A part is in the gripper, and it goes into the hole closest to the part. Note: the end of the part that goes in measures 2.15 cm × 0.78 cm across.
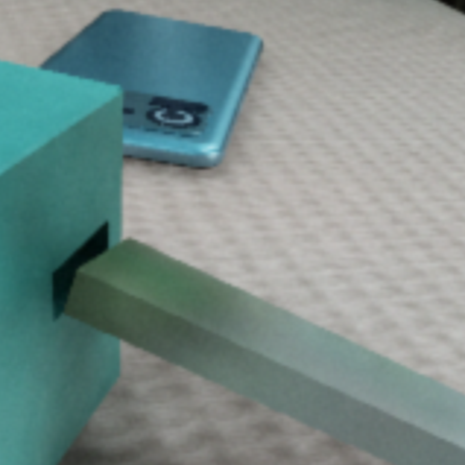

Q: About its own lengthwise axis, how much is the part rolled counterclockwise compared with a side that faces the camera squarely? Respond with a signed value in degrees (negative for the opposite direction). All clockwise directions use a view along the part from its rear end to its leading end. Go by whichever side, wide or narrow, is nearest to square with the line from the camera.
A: +25

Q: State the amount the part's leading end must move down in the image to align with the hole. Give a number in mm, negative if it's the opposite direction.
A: -0.2

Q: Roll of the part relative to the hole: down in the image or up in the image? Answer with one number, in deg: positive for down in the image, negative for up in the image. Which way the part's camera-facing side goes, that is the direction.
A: -10

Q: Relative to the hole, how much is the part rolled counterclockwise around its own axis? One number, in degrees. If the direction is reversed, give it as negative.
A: -10

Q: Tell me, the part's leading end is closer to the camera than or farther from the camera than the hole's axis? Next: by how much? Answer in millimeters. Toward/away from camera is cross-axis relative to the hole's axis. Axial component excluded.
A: 1.1 mm closer

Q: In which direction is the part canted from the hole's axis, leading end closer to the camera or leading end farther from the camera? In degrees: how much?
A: 5° closer

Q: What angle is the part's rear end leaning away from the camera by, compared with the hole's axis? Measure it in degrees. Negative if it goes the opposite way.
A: +5
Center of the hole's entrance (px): (82, 267)
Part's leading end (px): (97, 272)
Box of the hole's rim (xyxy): [51, 218, 109, 322]
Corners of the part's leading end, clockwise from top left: (76, 269), (127, 235), (114, 274), (63, 313)
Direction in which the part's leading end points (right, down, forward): [-0.91, -0.42, -0.07]
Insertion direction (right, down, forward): [-0.97, -0.23, 0.03]
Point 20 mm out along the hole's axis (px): (199, 294)
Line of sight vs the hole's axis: 69°
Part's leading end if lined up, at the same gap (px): (100, 271)
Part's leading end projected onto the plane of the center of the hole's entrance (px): (80, 268)
